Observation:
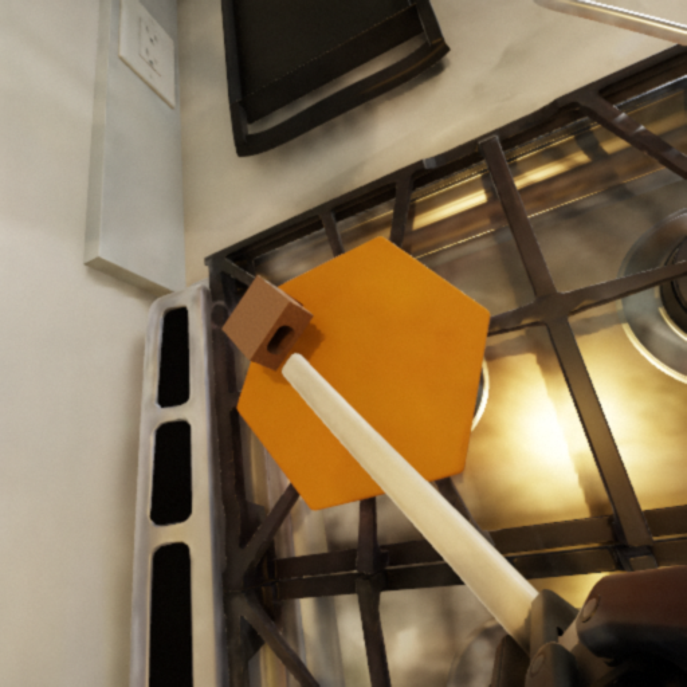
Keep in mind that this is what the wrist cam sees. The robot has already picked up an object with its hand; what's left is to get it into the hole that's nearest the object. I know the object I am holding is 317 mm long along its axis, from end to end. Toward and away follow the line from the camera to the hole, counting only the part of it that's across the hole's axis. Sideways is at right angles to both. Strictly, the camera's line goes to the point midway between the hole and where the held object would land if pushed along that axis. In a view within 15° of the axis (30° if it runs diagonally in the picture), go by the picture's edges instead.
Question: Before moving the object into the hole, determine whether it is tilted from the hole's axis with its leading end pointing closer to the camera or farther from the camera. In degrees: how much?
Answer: farther, 1°
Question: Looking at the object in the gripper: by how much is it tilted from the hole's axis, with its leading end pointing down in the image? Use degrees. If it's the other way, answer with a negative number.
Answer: -1
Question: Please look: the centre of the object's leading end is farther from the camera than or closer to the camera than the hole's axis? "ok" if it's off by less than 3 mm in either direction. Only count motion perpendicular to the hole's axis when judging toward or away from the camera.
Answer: ok
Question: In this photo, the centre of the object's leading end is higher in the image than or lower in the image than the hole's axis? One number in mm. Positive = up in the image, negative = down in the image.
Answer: -5.7
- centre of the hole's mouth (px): (280, 340)
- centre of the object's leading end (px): (289, 362)
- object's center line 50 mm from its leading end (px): (336, 412)
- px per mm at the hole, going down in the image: 1.6
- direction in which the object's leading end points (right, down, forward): [-0.55, -0.46, 0.69]
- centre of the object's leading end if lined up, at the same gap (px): (297, 355)
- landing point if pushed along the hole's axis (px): (274, 346)
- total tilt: 2°
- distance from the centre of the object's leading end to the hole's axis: 5.7 mm
